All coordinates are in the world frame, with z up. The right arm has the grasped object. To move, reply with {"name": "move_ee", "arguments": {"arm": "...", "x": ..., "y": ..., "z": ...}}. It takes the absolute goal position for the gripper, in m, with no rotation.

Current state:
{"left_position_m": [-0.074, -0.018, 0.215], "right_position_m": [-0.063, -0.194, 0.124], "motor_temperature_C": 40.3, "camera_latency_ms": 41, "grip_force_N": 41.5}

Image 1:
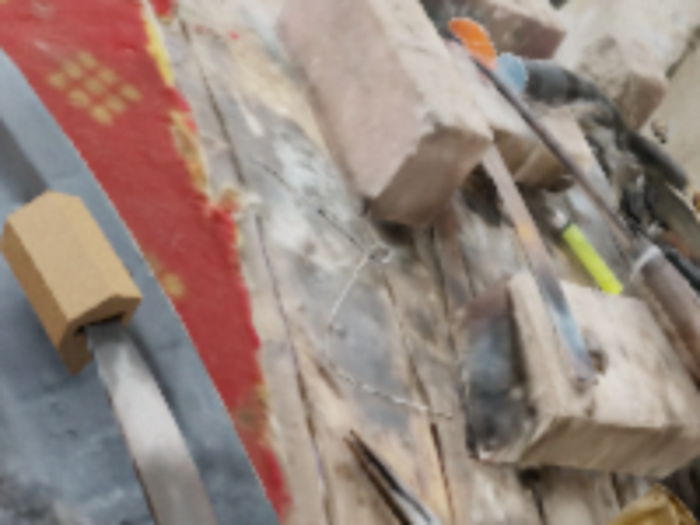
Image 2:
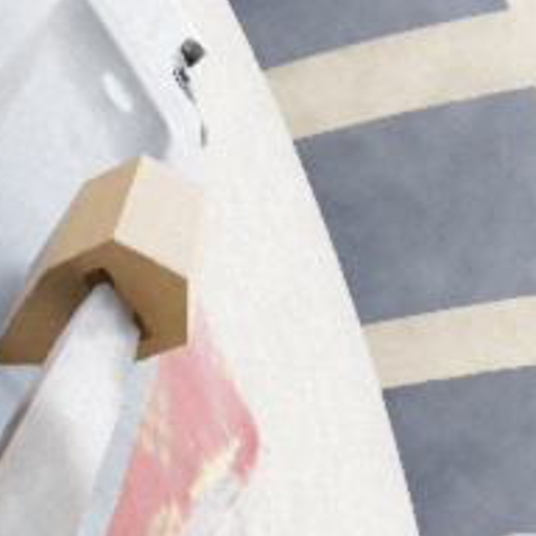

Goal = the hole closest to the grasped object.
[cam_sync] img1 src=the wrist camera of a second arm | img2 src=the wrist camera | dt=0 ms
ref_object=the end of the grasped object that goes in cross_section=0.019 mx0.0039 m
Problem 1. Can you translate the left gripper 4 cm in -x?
{"name": "move_ee", "arguments": {"arm": "left", "x": -0.114, "y": -0.018, "z": 0.215}}
